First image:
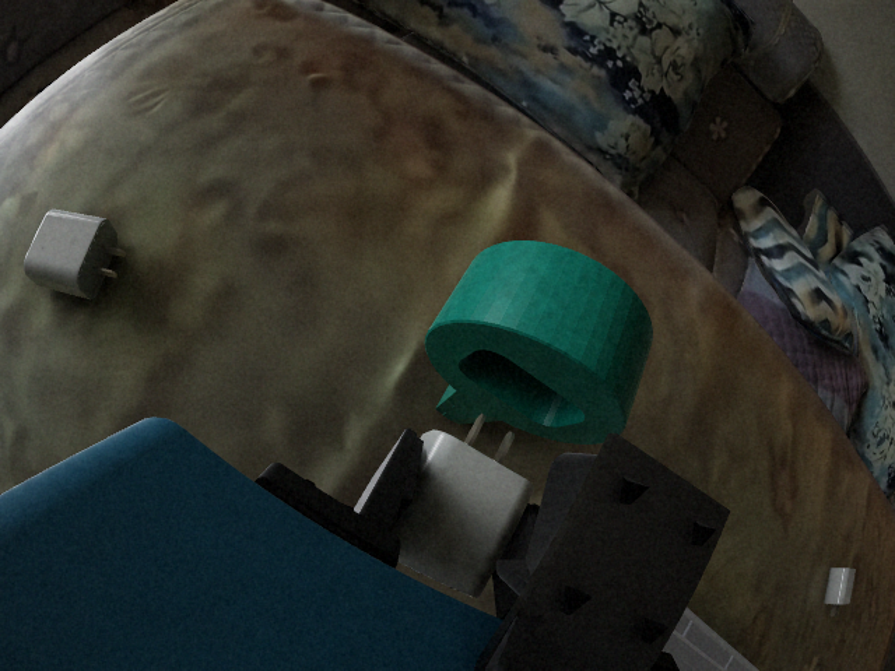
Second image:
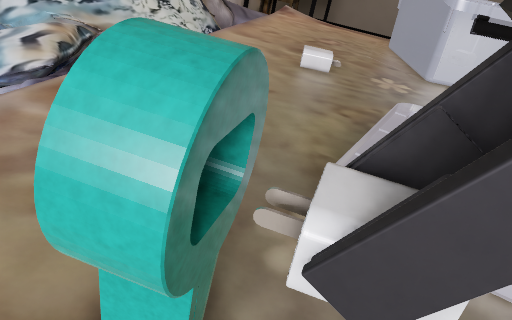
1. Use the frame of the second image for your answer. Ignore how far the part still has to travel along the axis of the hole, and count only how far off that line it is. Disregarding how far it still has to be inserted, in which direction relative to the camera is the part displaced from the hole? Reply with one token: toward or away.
away
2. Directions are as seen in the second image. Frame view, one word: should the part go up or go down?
up
